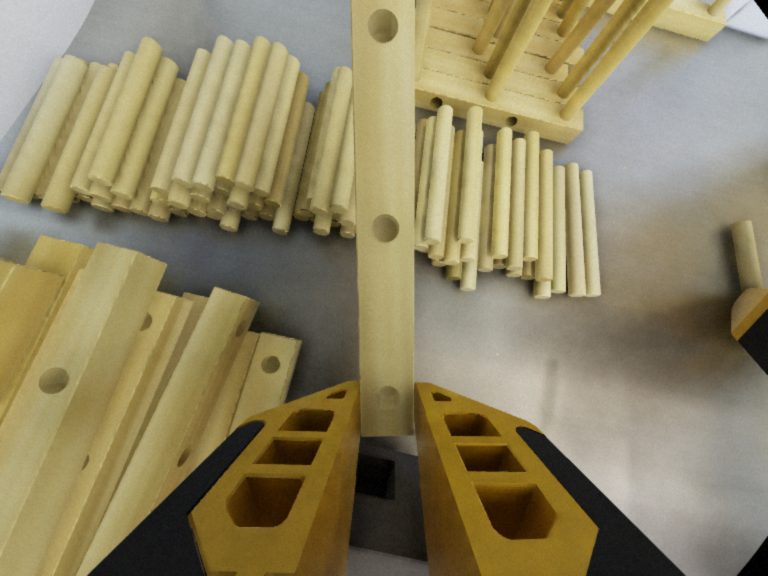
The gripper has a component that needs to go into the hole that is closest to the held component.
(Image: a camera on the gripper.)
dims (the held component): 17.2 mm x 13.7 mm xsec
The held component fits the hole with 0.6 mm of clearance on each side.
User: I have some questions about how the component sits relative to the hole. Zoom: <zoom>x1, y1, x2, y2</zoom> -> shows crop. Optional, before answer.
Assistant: <zoom>230, 240, 540, 550</zoom>
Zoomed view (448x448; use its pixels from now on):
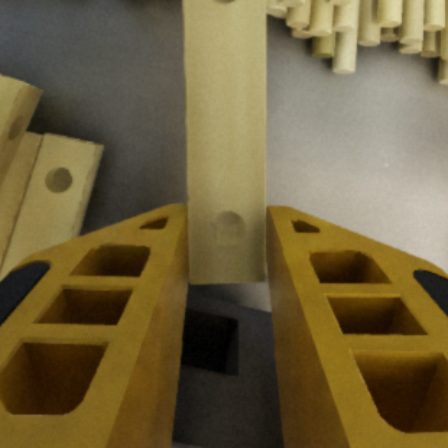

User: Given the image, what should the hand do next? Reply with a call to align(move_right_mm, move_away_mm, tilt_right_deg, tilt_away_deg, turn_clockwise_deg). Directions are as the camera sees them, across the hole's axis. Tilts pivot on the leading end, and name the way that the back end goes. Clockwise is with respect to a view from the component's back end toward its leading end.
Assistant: align(0.0, -2.7, 17, -8, 2)

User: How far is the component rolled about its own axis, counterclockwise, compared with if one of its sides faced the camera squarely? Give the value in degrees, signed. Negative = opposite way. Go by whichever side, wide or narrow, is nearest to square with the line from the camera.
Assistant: +2

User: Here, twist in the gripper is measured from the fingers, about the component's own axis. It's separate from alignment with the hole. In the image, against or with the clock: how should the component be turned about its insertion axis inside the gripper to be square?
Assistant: with the clock

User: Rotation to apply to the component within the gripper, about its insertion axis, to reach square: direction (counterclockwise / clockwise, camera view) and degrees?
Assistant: clockwise, 2°
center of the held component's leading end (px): [226, 265]
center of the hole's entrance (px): [203, 338]
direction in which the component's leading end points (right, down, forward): [0.01, 0.99, 0.13]

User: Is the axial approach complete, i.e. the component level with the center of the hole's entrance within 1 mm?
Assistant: no
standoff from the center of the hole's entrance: 21.7 mm
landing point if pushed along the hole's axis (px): [206, 329]
